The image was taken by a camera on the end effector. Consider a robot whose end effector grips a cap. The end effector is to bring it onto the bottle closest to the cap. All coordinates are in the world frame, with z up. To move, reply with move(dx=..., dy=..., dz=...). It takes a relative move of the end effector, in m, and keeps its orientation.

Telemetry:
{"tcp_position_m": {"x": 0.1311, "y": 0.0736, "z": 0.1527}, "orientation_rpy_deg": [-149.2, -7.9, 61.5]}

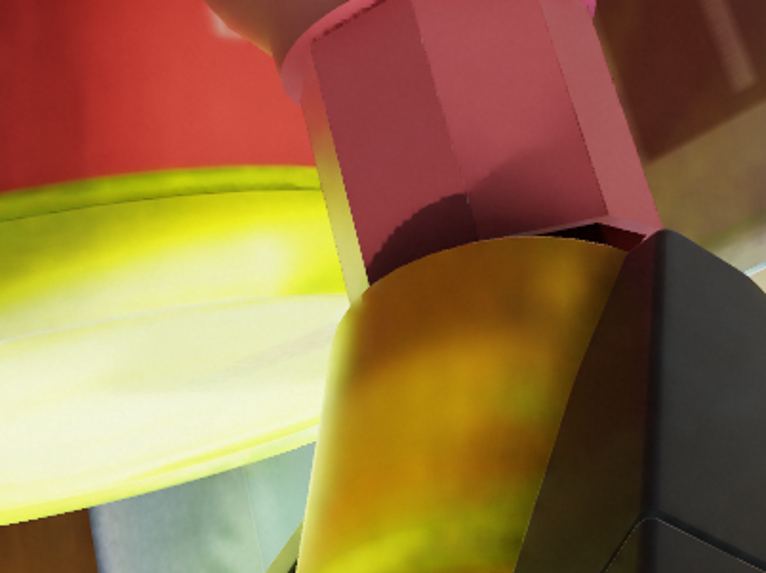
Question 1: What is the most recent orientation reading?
[-149.2, -7.9, 61.5]

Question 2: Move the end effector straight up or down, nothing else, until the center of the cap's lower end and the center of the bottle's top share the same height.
move(dx=0.0000, dy=0.0000, dz=-0.0077)
